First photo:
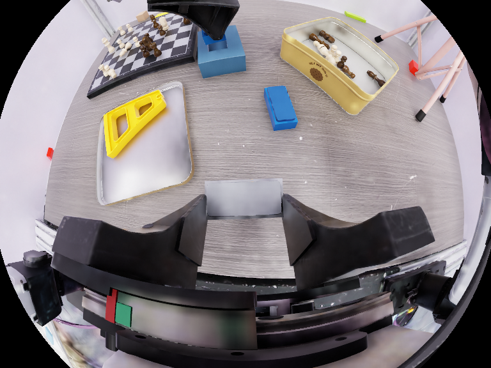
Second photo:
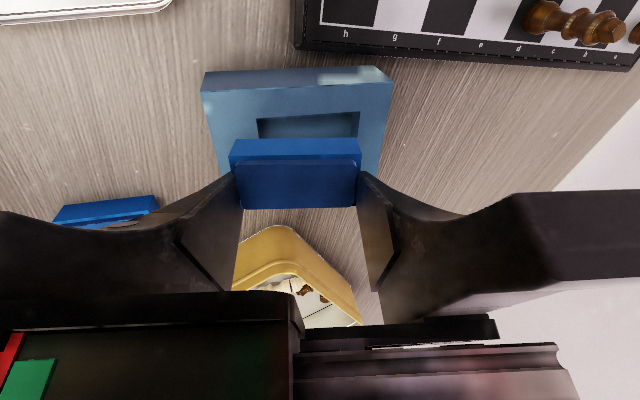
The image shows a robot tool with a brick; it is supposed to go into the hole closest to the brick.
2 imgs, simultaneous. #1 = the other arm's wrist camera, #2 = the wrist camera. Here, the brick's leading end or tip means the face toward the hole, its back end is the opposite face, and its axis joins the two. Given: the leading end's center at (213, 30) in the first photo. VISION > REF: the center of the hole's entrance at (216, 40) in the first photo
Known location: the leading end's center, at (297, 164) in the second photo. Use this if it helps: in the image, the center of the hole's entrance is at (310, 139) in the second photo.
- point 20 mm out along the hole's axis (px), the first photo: (214, 31)
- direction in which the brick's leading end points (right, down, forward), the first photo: [0.07, -0.02, 1.00]
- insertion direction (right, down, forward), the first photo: [0.03, 0.17, 0.98]
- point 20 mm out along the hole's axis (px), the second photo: (316, 155)
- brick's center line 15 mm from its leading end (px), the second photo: (297, 178)
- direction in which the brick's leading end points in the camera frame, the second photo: [-0.04, -0.59, 0.80]
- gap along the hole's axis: 29.2 mm
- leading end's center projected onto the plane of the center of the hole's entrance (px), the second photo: (290, 139)
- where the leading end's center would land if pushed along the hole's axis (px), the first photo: (216, 43)

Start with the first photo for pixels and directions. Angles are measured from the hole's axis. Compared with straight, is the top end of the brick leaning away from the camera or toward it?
Toward

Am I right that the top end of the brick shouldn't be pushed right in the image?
No

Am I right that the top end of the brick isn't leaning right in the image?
Yes

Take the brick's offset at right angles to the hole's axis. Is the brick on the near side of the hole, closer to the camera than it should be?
Yes

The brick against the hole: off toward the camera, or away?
toward the camera

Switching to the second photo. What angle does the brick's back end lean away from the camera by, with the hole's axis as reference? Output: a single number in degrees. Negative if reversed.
-7
